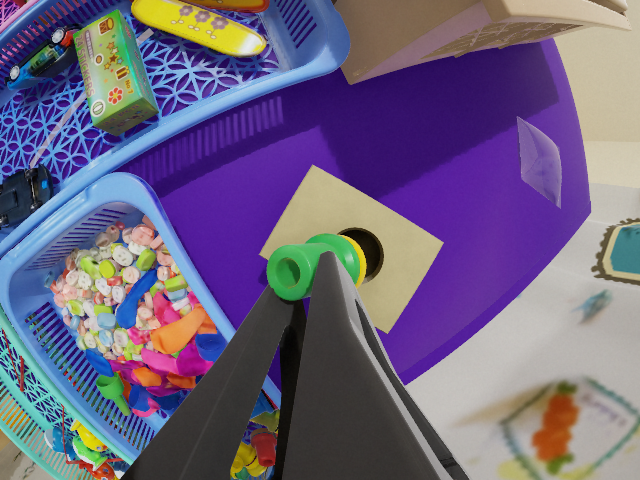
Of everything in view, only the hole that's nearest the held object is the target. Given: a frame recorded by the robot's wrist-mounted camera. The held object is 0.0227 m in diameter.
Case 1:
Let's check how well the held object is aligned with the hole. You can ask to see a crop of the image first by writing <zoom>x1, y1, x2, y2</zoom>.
<zoom>290, 180, 460, 350</zoom>
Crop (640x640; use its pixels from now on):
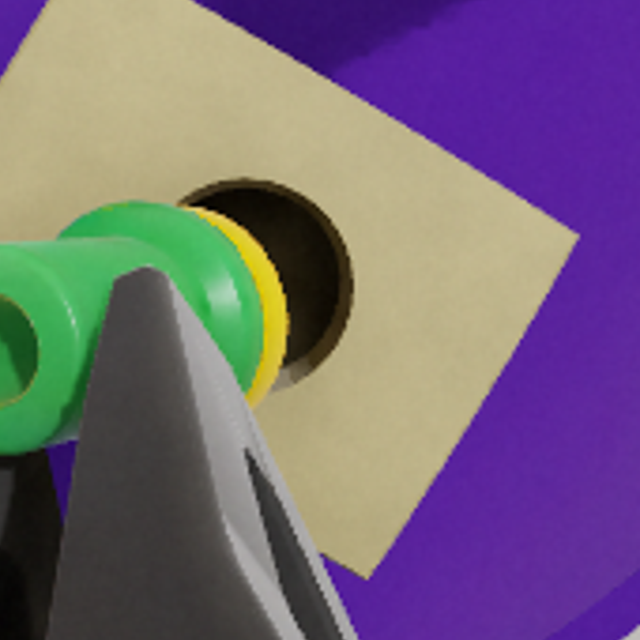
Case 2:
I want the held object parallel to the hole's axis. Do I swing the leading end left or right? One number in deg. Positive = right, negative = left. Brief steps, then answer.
Leading end at (179, 322)
20 mm back along its center line: (71, 338)
If it were straight, that would be at (162, 339)
The difference has a component of 92.8 px left
At about 12.56 px/mm, that's 92.8 / 12.56 = 7.4 mm
Its back end leans asin(7.4 / 20) = 22° that way, so its leading end points right
Answer: -22
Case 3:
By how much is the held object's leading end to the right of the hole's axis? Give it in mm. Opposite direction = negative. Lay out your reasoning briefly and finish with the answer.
Leading end at (179, 322), hole at (245, 287)
Gap along the axis ≈ 17.9 mm
Pushed straight in, it lands at (190, 310)
Its miss has a component of 54.8 px left
Scale that way ≈ 8.84 px/mm
Offset = 54.8 / 8.84 = 6.2 mm
Answer: -6.2
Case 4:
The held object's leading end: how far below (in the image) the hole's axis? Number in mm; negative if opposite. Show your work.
Leading end at (179, 322), hole at (245, 287)
Gap along the axis ≈ 17.9 mm
Pushed straight in, it lands at (190, 310)
Its miss has a component of 23.3 px toward the bottom of the picture
Scale that way ≈ 8.85 px/mm
Offset = 23.3 / 8.85 = 2.6 mm
Answer: +2.6
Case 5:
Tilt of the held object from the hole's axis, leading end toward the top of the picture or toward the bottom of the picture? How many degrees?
0 deg
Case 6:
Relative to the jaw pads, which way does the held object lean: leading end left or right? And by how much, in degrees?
Right, 11 deg
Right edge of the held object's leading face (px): (289, 325)
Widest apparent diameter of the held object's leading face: 230 px
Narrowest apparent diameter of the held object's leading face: 207 px
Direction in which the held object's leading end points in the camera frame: [0.49, 0.01, 0.87]
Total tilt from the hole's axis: 22 deg
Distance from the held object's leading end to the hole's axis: 6.7 mm
